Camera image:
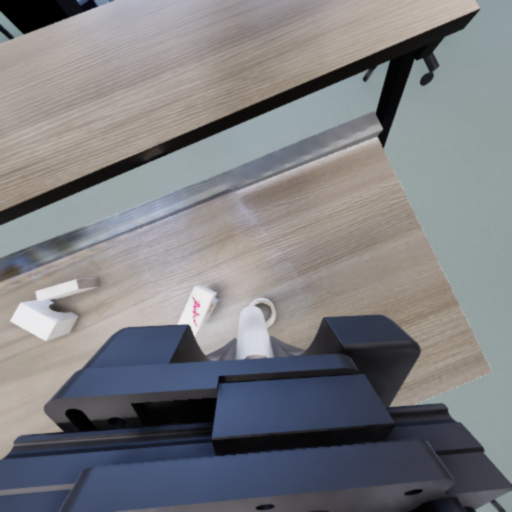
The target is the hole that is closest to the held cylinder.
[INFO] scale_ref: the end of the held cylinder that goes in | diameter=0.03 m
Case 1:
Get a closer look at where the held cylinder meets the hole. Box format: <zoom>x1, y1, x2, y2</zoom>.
<zoom>190, 260, 300, 370</zoom>
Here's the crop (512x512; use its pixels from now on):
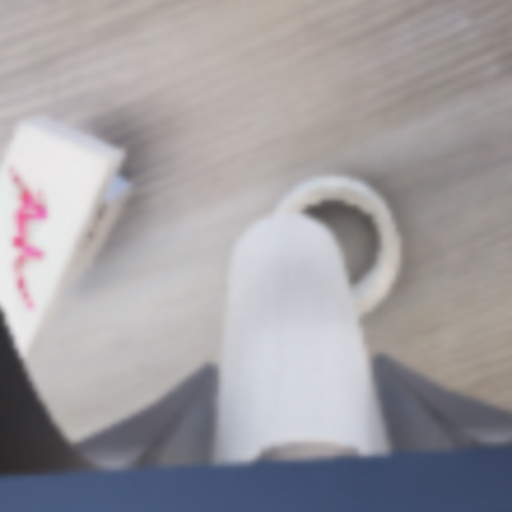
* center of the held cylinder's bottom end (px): x=287, y=268
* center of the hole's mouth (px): x=332, y=252
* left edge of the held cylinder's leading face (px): x=230, y=269
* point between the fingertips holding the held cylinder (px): x=291, y=378
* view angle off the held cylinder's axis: 24 degrees
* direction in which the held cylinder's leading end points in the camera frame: [-0.05, -0.05, 1.00]
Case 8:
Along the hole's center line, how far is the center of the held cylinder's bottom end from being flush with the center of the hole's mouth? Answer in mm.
Can't tell exactly from this far: about 33 to 59 mm. A closer look would settle it.
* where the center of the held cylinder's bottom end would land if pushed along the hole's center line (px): x=292, y=232
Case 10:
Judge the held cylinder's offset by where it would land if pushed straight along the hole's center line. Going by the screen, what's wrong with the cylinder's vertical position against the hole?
It's high
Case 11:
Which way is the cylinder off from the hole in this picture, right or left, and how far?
Left, 12.7 mm
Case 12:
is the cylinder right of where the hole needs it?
no
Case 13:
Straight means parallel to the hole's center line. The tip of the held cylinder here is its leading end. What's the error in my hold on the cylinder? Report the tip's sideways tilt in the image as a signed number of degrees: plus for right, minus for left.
-4°
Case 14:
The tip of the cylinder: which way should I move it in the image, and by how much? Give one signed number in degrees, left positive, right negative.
-4°
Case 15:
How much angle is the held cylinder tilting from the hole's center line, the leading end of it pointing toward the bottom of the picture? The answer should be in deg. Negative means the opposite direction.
-7
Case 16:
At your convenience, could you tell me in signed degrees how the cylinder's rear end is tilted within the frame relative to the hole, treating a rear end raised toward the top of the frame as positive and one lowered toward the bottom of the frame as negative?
-7°
